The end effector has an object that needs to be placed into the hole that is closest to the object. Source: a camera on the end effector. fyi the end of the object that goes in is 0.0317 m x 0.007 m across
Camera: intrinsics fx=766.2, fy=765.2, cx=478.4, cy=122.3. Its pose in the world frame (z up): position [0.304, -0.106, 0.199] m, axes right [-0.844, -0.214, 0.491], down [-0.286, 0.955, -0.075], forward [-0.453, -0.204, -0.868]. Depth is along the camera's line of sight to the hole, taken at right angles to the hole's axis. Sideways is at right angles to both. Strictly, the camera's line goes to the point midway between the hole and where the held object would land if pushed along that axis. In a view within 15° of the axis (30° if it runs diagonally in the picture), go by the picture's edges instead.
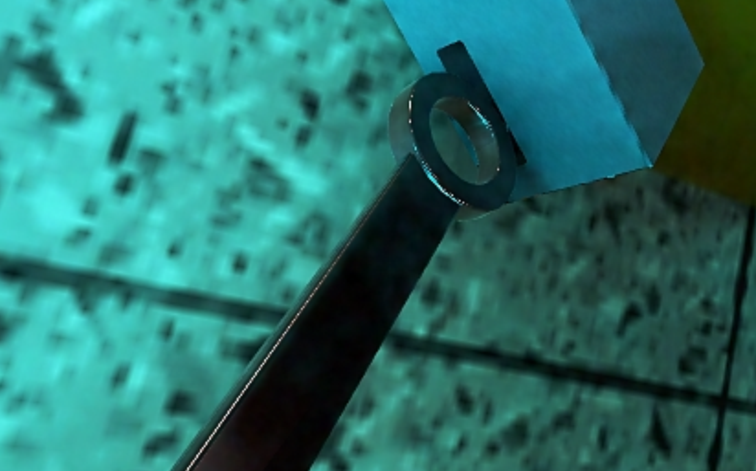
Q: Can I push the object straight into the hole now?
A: Not yet. Tilt the object's tail end 7° to the left, pivoting on its leading end. Turn it 9° clockwise, as seen from its tail end. Then push it straight in.
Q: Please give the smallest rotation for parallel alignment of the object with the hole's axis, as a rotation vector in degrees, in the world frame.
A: [-1, 4, -5]
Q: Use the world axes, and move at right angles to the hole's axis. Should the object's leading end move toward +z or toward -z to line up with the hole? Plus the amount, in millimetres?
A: -z, 0.2 mm
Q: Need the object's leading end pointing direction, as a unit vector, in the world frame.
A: [-0.49, -0.73, -0.48]
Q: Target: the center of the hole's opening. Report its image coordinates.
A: (482, 107)
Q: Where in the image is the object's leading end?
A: (480, 107)
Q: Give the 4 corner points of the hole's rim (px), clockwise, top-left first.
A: (435, 50), (461, 39), (528, 163), (501, 170)
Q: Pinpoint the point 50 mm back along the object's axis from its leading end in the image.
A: (386, 250)
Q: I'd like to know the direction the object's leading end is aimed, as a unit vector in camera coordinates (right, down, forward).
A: [0.33, -0.52, 0.79]
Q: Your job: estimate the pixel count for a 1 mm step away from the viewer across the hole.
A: 3.5
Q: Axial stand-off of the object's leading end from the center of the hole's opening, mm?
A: 1.0 mm
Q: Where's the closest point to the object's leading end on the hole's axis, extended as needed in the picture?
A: (480, 109)
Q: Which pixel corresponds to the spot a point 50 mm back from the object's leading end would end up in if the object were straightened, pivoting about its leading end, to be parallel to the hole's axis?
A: (358, 232)
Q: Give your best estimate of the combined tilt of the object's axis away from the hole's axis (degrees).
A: 7°
